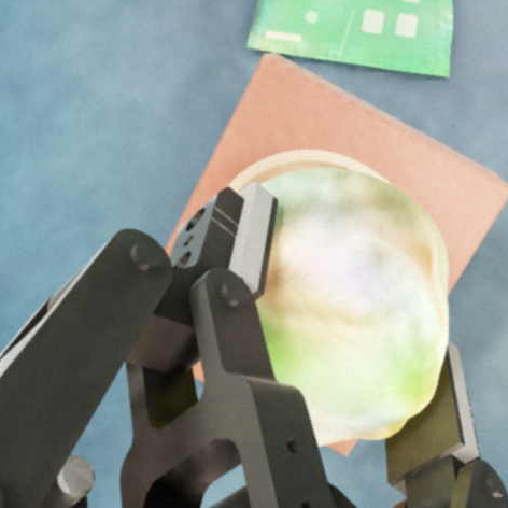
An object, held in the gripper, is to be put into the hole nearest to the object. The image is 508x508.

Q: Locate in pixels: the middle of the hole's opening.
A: [312, 255]
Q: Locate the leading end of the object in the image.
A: [332, 253]
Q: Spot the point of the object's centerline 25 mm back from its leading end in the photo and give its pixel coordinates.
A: [325, 319]
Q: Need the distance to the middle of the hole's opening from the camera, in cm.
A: 22.7 cm
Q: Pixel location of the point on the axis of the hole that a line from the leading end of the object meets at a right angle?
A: [305, 292]
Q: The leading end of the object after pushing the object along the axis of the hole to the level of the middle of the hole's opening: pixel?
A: [335, 222]
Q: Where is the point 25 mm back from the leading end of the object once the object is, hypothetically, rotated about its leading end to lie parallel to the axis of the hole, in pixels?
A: [329, 285]
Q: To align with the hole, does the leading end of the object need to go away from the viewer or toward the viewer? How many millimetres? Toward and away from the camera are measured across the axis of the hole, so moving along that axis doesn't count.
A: Away, 12.4 mm
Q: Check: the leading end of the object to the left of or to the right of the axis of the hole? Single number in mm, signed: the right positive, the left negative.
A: 6.0
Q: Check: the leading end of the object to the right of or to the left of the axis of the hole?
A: Right
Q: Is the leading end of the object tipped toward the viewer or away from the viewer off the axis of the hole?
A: Toward
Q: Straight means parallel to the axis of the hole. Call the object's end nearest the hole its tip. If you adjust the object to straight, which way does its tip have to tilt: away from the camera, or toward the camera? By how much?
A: Away from the camera, 23.0 degrees
